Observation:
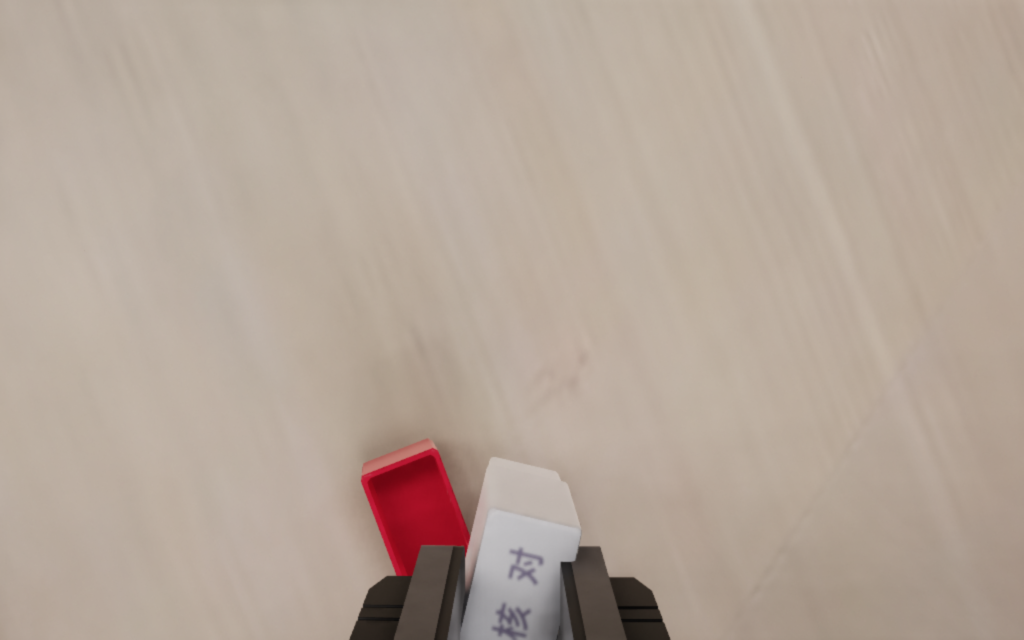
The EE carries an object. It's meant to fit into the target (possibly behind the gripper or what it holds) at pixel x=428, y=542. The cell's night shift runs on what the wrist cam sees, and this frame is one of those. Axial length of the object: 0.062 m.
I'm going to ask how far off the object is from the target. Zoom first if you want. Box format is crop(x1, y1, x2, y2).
crop(250, 220, 670, 640)
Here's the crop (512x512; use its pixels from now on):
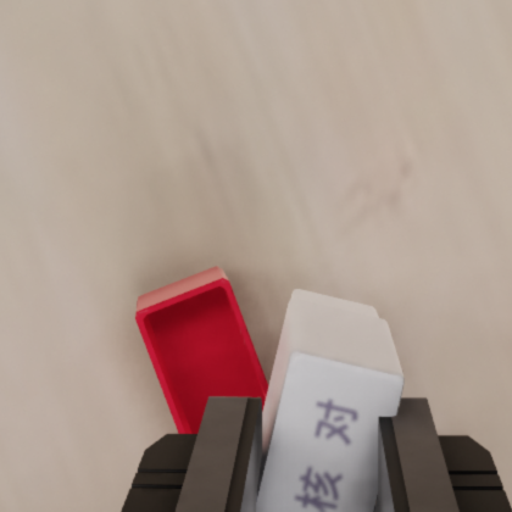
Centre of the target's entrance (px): (217, 392)
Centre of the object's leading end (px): (312, 393)
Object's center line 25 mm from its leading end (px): (313, 427)
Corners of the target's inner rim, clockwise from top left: (139, 316), (224, 283), (293, 468), (210, 503)
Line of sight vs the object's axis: 12°
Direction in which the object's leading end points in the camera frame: [-0.01, 0.03, 1.00]
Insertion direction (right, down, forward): [-0.14, 0.02, 0.99]

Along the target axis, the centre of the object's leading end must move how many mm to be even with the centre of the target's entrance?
Hard to tell when looking along the axis: probably 0 to 15 mm. A look from the side would help.
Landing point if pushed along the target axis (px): (309, 389)
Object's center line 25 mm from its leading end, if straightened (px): (334, 427)

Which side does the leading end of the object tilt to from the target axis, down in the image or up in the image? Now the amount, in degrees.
0°

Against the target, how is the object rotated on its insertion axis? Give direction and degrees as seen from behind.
Clockwise 34°

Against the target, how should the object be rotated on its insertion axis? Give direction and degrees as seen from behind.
Anticlockwise 34°

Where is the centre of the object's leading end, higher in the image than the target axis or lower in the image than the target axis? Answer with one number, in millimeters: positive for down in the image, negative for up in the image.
-0.2
